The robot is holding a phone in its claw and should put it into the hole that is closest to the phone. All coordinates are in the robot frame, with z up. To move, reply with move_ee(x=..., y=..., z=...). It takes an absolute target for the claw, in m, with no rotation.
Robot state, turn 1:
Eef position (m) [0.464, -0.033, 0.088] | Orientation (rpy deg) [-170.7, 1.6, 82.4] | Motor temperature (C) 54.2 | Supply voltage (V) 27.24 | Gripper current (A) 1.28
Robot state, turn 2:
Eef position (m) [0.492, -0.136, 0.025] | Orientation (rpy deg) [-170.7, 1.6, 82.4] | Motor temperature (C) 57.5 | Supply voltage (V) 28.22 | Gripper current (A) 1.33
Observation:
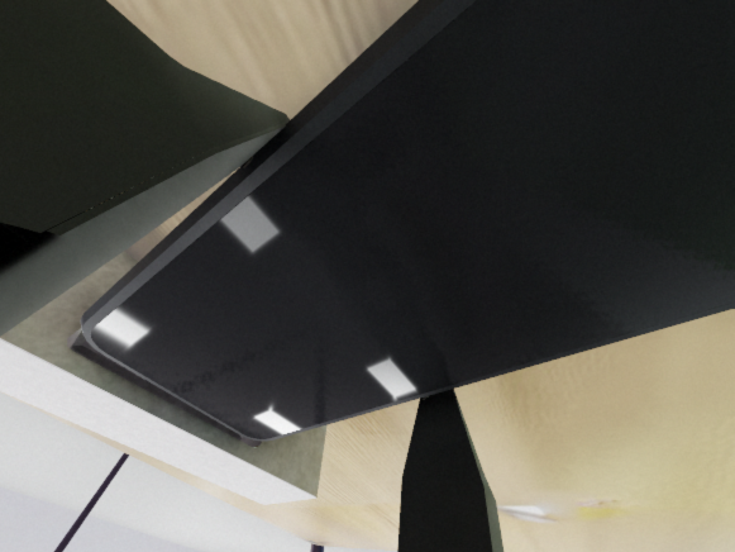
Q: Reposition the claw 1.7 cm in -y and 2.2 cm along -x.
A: move_ee(x=0.470, y=-0.153, z=0.025)
